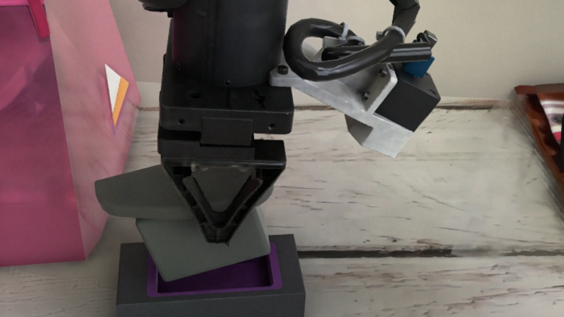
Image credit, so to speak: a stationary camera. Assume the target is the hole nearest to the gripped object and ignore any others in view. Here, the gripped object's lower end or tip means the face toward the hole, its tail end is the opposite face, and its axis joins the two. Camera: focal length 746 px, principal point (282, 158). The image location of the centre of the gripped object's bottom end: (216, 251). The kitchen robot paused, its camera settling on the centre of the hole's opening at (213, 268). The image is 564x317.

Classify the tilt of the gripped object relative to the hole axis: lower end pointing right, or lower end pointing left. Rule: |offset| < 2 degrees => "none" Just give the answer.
Right

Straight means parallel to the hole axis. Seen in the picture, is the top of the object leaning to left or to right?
left

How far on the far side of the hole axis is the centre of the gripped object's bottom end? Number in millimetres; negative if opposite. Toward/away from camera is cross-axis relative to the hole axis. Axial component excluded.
+3

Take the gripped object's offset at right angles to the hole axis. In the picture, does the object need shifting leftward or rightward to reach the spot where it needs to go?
It needs shifting leftward.

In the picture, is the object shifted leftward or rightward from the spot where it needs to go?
It's shifted rightward.

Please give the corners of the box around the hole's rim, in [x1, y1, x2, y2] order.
[155, 244, 274, 293]

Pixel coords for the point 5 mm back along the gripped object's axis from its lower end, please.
(214, 245)

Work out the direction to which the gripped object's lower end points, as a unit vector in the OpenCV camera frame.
[0.24, 0.77, 0.59]

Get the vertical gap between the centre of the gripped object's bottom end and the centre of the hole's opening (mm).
12 mm

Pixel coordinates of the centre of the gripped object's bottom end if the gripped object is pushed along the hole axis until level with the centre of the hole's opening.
(216, 264)

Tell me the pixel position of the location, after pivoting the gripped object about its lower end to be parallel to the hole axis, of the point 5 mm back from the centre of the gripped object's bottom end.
(216, 245)
